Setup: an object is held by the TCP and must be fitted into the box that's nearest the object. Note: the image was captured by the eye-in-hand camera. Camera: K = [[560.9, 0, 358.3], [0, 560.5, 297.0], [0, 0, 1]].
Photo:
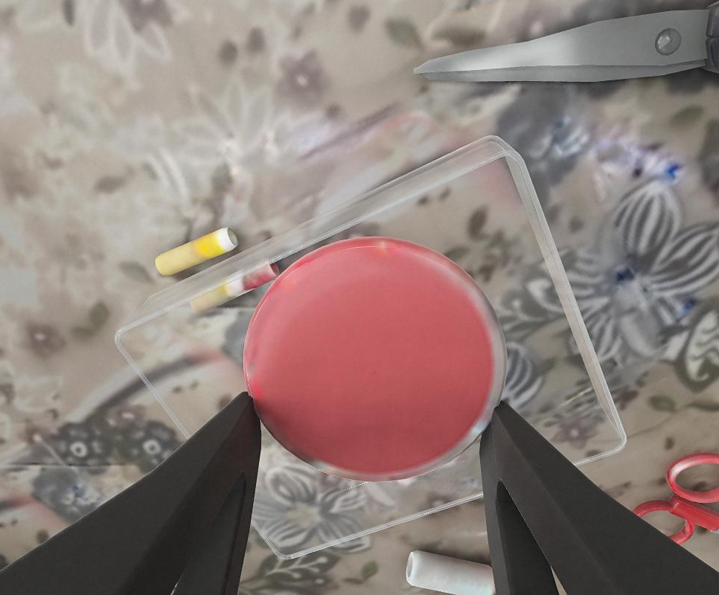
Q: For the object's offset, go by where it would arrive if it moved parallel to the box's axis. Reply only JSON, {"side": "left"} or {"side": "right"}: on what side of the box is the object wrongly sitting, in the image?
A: {"side": "left"}
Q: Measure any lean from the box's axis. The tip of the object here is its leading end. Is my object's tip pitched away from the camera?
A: Yes.
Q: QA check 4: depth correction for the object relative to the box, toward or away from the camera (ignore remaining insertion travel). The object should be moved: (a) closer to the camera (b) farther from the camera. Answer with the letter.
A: b
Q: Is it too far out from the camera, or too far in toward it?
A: Too far in toward the camera, 26 mm.
